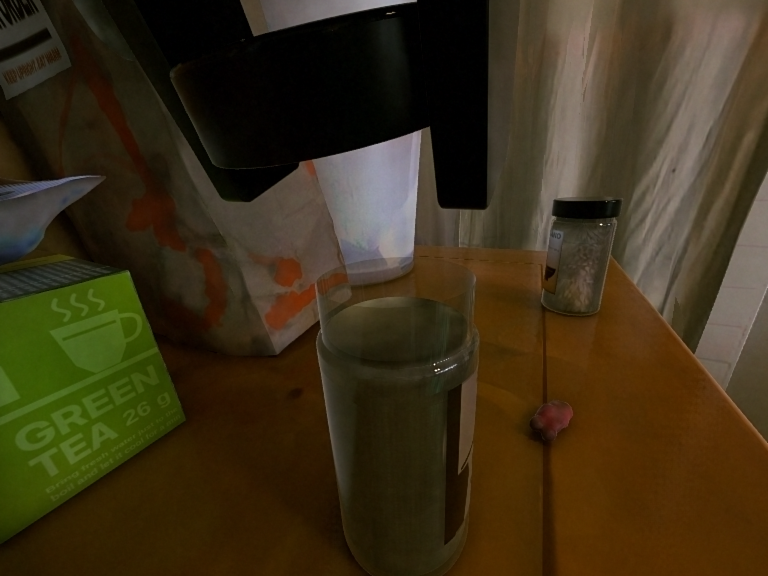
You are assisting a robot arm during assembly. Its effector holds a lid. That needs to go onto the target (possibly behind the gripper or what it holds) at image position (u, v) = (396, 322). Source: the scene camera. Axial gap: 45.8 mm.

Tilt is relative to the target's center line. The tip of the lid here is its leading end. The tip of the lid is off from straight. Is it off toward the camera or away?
away
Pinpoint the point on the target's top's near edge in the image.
(403, 361)
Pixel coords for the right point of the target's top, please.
(465, 317)
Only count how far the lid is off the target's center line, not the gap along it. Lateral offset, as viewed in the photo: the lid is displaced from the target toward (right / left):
Left
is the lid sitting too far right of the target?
no
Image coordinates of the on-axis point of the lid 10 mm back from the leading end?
(322, 59)
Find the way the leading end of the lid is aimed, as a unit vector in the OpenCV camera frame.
[0.19, 0.78, 0.59]
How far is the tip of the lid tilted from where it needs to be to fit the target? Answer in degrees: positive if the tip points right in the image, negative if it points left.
+9°
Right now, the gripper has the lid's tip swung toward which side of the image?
Right
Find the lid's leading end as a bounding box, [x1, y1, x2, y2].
[213, 97, 466, 170]
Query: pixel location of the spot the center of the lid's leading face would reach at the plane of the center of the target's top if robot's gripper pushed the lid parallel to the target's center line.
(359, 346)
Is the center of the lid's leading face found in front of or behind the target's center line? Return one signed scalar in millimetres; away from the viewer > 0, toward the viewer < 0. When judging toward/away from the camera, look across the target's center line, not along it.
-11.5
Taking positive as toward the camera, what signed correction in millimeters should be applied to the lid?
-11.5 mm
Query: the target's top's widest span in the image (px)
140
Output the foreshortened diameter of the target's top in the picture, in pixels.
64
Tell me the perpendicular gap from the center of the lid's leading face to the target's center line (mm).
15.0
